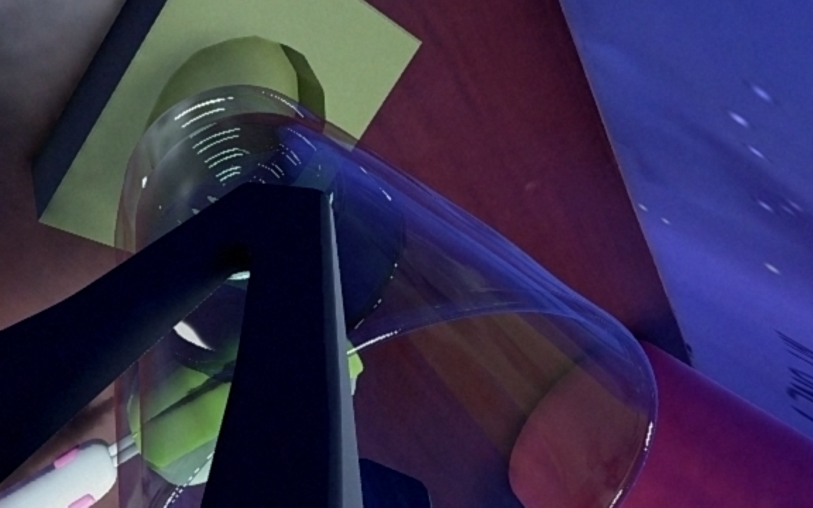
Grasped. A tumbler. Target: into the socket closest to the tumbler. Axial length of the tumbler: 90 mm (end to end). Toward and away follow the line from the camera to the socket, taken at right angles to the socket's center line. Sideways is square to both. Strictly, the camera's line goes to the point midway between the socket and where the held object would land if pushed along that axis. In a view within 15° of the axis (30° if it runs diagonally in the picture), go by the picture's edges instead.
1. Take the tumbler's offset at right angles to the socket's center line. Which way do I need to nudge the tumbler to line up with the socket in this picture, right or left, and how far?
Right, 14 mm
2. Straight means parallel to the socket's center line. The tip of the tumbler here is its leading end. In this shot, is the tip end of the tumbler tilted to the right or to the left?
It's tilted to the right.
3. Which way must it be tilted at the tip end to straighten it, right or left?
left
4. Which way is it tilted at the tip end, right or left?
right
